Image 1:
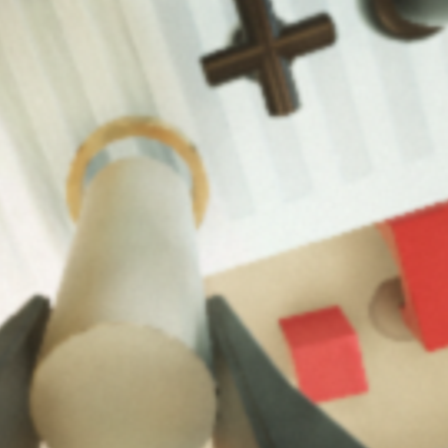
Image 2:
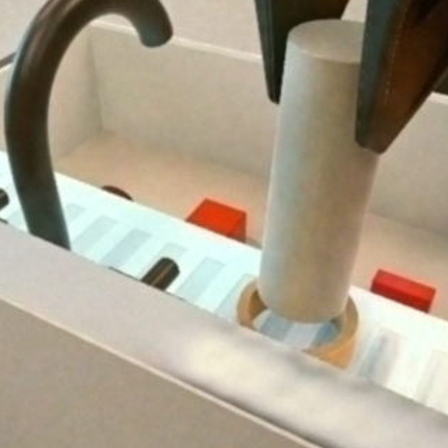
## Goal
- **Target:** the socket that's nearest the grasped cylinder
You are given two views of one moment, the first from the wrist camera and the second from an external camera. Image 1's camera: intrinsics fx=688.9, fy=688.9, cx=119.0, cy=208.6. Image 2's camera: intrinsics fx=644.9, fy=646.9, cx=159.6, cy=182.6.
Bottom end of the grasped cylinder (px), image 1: [137, 207]
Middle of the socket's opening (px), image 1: [137, 194]
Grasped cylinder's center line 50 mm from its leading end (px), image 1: [131, 292]
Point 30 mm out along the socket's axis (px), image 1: [135, 226]
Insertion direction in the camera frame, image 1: [0.04, -0.28, 0.96]
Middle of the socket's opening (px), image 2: [296, 310]
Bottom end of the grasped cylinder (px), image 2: [301, 292]
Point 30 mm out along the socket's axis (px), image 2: [303, 243]
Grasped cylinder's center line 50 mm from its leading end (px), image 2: [323, 164]
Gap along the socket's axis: 7.4 mm
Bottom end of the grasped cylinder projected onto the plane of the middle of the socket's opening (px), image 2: [300, 307]
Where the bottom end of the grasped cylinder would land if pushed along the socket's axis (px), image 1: [137, 200]
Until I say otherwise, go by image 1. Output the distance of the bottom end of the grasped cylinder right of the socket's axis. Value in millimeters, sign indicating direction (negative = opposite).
0.2
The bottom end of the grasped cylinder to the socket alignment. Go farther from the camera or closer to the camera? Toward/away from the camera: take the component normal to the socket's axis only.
Closer
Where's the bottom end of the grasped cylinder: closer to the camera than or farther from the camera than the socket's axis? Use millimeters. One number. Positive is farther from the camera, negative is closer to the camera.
1.8
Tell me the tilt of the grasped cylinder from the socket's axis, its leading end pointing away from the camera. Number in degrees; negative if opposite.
-4.2
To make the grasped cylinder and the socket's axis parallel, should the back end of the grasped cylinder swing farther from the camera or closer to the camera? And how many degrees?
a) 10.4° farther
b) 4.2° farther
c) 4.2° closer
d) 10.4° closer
c
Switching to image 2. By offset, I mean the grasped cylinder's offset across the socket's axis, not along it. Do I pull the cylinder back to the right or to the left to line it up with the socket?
left
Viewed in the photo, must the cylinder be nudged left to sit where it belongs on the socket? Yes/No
Yes
